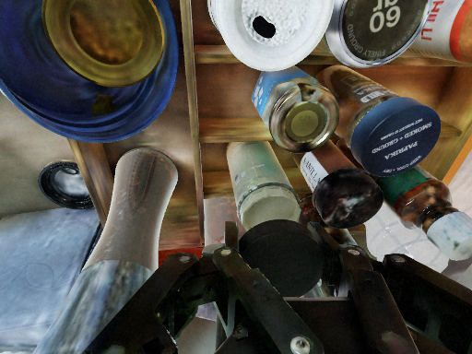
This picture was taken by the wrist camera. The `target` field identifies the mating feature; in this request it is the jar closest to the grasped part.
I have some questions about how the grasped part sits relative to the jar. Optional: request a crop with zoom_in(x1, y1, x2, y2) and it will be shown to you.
zoom_in(190, 130, 360, 300)
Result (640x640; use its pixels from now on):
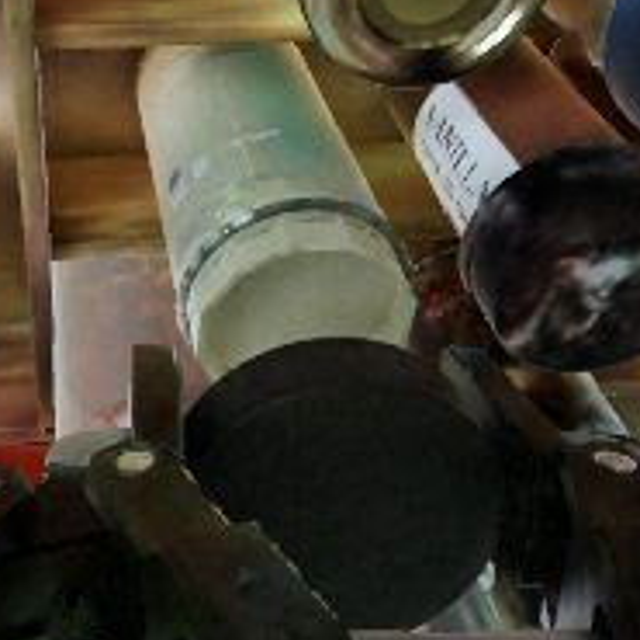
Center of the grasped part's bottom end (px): [322, 473]
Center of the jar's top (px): [306, 330]
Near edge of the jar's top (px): [280, 249]
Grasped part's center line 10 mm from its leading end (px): [336, 519]
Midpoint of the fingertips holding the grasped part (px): [301, 391]
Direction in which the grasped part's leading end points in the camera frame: [-0.06, -0.37, 0.93]
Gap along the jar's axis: 37.9 mm
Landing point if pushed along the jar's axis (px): [271, 308]
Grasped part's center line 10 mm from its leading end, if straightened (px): [340, 529]

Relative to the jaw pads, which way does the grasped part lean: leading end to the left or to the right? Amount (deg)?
Left, 0.5°

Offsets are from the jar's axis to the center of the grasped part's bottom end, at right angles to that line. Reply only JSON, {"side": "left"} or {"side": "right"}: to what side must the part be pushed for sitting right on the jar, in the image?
{"side": "right"}

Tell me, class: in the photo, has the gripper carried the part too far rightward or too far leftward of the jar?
It has carried it too far leftward.

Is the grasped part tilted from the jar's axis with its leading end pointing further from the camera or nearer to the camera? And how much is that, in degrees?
Further, 13.7°

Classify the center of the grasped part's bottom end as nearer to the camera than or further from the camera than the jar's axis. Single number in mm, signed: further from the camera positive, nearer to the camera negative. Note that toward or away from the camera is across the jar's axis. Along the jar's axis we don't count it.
-8.5

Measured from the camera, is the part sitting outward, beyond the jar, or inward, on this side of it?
Inward
